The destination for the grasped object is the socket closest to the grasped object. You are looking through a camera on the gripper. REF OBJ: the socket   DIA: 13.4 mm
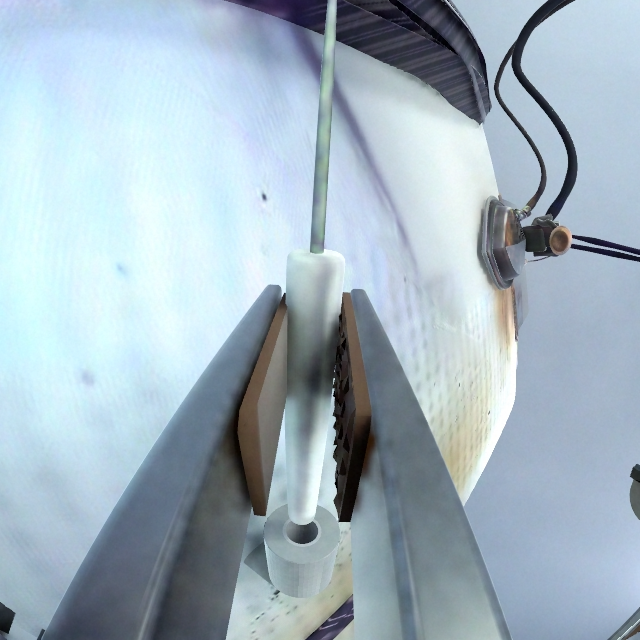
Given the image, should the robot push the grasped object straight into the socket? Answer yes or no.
No. Shift the grasped object 2 mm further from the camera. Then guide it straight in.
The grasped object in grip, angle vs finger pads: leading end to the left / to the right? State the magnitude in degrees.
1° left
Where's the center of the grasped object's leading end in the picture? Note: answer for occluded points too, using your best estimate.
(301, 515)
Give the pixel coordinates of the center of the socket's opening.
(302, 530)
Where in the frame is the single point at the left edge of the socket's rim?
(285, 529)
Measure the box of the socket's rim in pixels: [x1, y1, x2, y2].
[285, 517, 318, 544]
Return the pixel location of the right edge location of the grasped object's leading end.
(314, 516)
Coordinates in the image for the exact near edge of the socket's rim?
(301, 544)
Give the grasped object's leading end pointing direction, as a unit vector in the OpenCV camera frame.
[-0.06, 0.91, 0.40]
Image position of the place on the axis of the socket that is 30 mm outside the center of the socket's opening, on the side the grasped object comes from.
(303, 488)
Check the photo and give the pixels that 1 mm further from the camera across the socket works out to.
1.9
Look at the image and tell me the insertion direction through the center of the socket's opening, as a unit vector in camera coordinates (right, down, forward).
[-0.06, 0.92, 0.38]
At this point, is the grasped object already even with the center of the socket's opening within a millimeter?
no
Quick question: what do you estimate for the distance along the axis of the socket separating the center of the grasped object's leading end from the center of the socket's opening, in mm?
15
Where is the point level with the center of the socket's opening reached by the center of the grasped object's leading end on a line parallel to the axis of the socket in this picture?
(300, 535)
